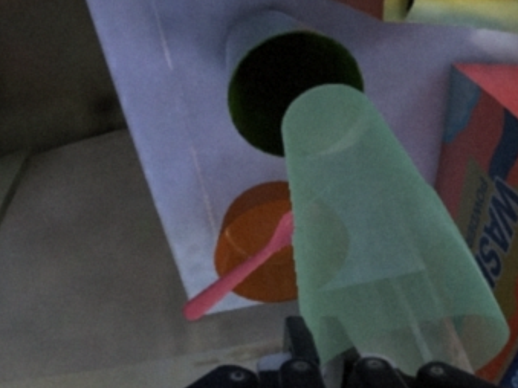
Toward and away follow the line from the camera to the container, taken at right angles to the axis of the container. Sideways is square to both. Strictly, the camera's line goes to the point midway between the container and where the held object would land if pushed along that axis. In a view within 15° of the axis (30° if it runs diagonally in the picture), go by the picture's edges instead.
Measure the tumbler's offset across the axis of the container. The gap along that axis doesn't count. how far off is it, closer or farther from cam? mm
farther, 18.8 mm

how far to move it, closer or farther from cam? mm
closer, 18.8 mm

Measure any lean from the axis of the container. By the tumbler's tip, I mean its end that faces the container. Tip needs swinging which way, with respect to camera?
Away from the camera.

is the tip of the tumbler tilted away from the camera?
no

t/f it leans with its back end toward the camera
false

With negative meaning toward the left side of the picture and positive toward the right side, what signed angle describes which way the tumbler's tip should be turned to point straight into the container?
-6°

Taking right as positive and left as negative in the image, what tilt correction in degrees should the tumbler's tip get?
-6°

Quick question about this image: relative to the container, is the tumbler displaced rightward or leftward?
It's displaced rightward.

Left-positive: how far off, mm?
-7.0 mm
